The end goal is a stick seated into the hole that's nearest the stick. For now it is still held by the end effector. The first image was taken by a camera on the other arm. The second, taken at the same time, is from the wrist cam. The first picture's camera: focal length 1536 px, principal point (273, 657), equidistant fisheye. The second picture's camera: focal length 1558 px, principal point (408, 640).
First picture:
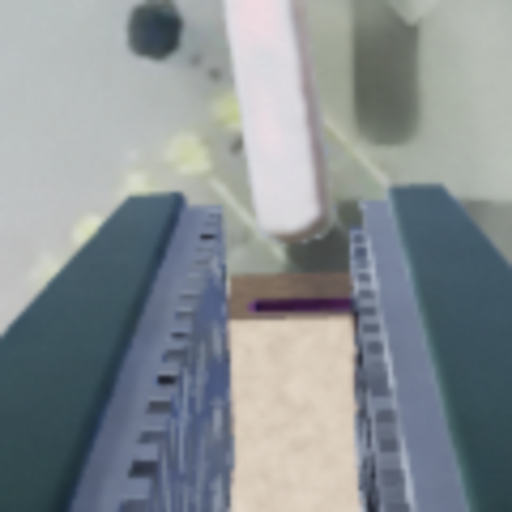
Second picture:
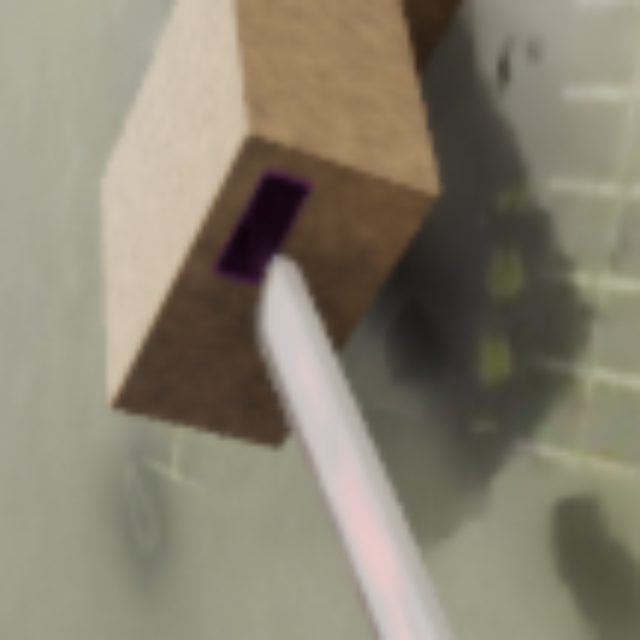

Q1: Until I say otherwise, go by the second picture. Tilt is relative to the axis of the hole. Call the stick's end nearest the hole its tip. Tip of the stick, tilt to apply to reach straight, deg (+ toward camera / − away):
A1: 2°
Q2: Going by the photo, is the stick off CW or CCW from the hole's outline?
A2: It's off 12° CCW.
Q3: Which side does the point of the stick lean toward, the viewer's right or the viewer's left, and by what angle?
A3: The viewer's left, 11°
